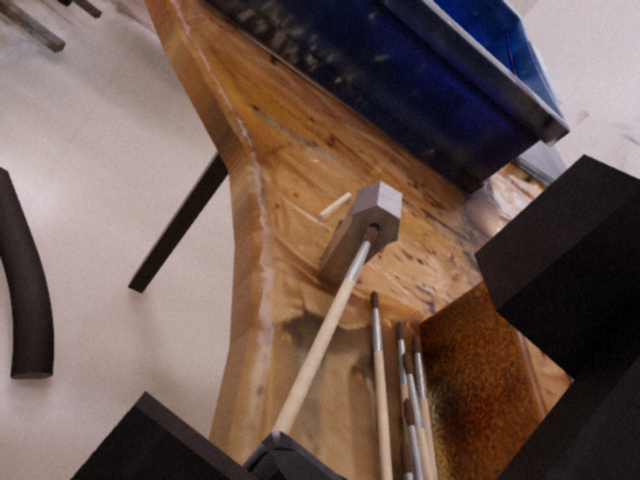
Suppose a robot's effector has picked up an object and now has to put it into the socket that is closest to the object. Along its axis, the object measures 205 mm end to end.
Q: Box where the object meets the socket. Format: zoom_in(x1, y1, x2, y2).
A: zoom_in(310, 190, 410, 290)
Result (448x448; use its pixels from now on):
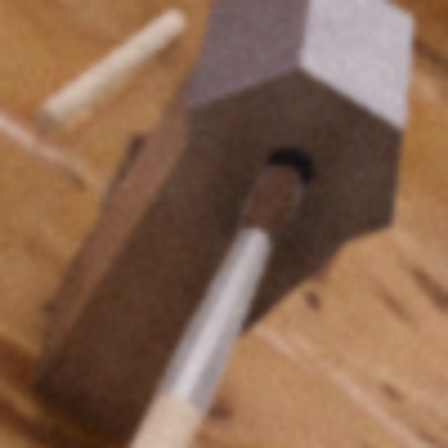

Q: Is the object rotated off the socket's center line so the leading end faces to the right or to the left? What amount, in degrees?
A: Right, 9°

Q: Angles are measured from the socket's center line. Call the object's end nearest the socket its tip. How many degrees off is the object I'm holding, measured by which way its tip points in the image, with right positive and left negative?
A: 9°

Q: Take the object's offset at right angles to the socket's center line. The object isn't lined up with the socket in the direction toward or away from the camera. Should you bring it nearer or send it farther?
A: Farther

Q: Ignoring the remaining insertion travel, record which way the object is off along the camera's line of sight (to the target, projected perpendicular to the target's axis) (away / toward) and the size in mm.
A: Toward, 2 mm
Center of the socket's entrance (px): (290, 168)
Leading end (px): (289, 165)
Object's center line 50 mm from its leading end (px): (183, 398)
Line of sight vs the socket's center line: 35°
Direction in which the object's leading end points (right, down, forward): [0.33, -0.56, 0.76]
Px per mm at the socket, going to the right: 7.4
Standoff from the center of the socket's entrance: 3 mm
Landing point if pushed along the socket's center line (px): (291, 153)
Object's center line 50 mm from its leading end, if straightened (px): (251, 411)
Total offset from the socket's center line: 2 mm
